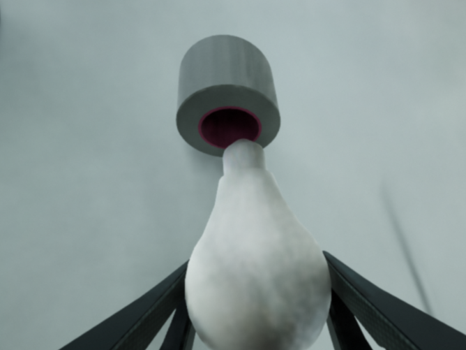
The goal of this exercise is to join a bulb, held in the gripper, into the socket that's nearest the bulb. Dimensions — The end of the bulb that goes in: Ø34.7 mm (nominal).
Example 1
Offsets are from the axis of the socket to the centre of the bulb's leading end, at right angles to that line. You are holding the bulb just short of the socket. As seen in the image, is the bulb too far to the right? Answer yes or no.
Yes
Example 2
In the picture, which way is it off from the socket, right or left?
right
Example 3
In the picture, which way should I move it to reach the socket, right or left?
left
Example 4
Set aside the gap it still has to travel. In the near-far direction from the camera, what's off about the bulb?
It's too far from the camera.
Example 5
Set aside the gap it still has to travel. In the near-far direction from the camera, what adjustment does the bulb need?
Move it nearer the camera.
